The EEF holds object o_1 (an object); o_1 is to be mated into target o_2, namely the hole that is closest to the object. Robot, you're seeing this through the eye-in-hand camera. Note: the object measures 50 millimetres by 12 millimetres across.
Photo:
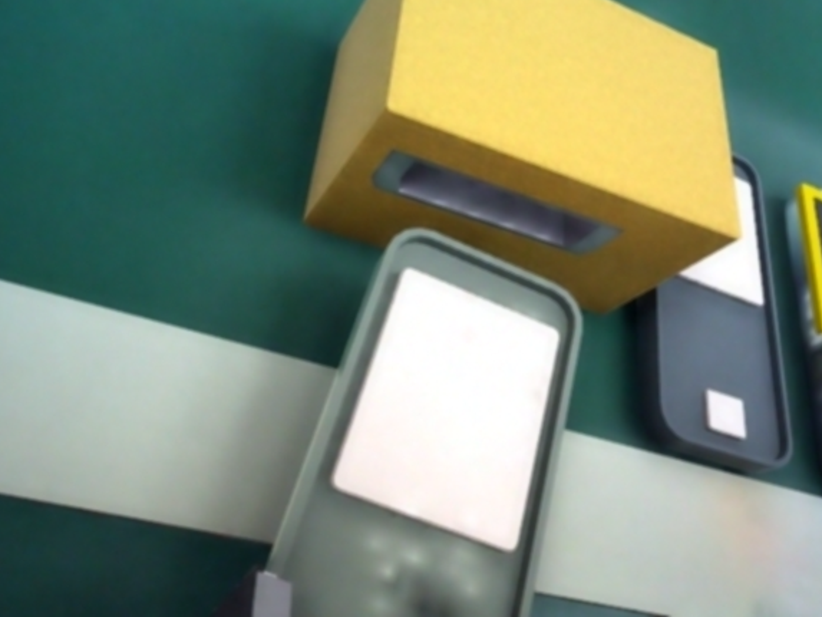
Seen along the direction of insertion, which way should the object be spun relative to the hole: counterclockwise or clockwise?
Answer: It should be spun clockwise.

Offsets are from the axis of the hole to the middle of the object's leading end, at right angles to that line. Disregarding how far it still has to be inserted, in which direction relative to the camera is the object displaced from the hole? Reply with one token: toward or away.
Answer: away

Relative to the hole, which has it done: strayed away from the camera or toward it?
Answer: away

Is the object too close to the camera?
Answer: No.

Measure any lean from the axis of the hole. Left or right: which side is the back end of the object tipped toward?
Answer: Left

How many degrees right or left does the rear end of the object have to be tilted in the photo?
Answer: 10° right.

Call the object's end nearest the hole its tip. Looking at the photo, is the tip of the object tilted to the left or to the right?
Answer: To the right.

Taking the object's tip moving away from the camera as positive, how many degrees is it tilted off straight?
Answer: 2°

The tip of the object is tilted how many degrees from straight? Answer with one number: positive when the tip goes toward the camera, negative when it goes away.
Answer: -2°

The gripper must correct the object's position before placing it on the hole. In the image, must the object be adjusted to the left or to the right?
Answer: To the right

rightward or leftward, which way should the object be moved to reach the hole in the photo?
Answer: rightward
